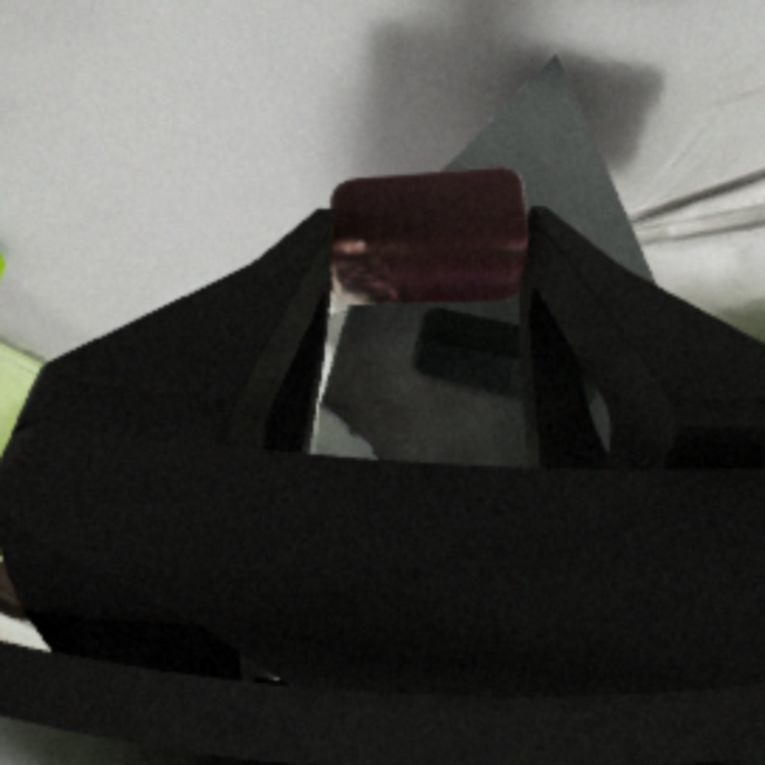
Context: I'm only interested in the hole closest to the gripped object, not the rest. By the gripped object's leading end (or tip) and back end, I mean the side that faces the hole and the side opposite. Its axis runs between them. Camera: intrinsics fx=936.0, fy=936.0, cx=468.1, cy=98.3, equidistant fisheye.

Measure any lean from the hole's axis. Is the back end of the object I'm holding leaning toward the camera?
Yes.
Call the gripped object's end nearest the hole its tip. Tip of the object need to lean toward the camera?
Yes
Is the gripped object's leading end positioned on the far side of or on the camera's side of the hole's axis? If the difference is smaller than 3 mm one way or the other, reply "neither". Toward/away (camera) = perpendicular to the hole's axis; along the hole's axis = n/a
far side
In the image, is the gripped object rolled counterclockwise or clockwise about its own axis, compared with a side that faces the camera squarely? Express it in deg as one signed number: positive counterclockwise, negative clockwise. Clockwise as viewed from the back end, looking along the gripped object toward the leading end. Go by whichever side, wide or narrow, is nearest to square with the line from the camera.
-6
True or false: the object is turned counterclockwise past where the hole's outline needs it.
True
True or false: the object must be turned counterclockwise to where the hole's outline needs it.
False
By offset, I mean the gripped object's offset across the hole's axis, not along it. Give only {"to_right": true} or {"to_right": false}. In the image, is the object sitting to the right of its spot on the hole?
{"to_right": false}
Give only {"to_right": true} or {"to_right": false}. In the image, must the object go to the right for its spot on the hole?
{"to_right": true}
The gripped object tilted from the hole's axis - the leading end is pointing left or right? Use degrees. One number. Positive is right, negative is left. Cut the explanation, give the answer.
8
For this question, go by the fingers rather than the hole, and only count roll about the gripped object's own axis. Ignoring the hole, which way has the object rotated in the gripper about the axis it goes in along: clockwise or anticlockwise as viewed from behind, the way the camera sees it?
anticlockwise
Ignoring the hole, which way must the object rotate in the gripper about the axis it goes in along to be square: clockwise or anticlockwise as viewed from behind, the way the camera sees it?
clockwise
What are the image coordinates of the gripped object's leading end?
(426, 271)
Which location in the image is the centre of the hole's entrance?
(507, 359)
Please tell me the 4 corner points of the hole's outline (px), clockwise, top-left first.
(425, 302), (600, 341), (592, 415), (407, 376)
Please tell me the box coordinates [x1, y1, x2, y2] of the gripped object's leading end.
[338, 230, 518, 311]
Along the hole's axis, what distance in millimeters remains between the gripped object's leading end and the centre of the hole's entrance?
14 mm
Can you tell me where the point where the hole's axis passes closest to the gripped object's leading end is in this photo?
(522, 320)
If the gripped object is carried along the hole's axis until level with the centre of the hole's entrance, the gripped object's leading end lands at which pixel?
(417, 312)
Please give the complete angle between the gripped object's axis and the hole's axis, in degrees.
13
